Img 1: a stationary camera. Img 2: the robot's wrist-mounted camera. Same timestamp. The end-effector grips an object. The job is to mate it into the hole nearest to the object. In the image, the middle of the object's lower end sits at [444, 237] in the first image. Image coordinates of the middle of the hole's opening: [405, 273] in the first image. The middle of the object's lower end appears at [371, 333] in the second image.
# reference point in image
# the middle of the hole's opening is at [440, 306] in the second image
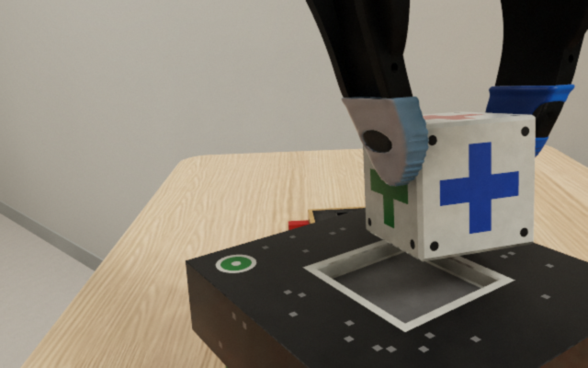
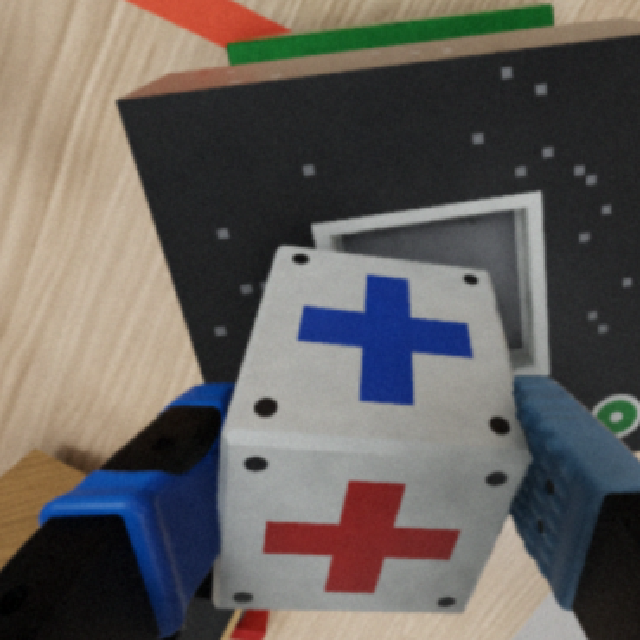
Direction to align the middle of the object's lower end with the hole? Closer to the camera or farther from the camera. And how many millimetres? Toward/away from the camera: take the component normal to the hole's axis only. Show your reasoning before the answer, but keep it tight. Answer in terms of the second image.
The second image: leading end at [371, 333], hole at [440, 306]
The first image: leading end at [444, 237], hole at [405, 273]
Let g be the gap along the axis, d the offset away from the second image's camera, and s the offset to the right in the second image
s ≈ -18.2 mm
In the second image it looks 2.7 mm out along the axis: 0.56 g + 0.82 d + 0.09 s = 2.7
In the first image it looks 15.2 mm out along the axis: 0.89 g + 0.33 d - 0.32 s = 15.2
Solving: g = 11.5 mm, d = -2.5 mm
=> 2.5 mm farther
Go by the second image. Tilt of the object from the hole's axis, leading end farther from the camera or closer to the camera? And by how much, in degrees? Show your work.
If it were straight, the object would be seen about 36° from end-on
It's seen about 44° from end-on
Its tail end leans 44 - 36 = 8° farther from the camera, so its leading end points closer to the camera
=> 8 degrees closer
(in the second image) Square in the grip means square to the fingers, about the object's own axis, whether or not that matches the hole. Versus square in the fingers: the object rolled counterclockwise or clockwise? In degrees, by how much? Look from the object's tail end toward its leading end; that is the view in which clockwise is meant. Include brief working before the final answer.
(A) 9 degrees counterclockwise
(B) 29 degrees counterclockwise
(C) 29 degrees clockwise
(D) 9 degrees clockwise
Across its leading end, its midline runs from [270, 323] to [466, 343]
Square in the fingers, that would run from [270, 334] to [469, 332]
So it's rolled about 9° clockwise
=> D
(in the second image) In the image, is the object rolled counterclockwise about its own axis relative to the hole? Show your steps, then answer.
Across its leading end, its midline runs from [270, 323] to [466, 343]
Matched to the hole, that would run from [272, 345] to [469, 321]
So it's rolled about 17° clockwise
=> no
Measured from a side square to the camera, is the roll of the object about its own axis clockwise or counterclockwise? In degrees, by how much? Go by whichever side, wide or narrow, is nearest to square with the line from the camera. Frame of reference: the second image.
7 degrees clockwise
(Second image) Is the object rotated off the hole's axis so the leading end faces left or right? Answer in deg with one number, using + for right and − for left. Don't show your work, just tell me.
3
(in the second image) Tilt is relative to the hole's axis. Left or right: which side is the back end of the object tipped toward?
Left
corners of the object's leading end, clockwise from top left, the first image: [364, 231], [462, 217], [536, 244], [420, 263]
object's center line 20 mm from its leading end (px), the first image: [443, 188]
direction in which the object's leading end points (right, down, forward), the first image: [0.06, 0.98, 0.17]
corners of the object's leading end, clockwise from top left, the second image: [278, 240], [490, 267], [446, 408], [263, 393]
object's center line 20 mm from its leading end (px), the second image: [368, 402]
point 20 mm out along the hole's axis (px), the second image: [450, 354]
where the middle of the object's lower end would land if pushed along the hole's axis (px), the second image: [371, 306]
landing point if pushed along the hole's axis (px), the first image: [442, 263]
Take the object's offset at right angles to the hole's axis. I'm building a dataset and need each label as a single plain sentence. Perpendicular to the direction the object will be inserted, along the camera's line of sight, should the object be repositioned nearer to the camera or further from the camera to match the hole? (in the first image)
It should be repositioned nearer to the camera.
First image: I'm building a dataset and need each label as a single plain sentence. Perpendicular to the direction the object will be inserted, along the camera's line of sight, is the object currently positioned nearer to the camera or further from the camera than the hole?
It is positioned further from the camera.
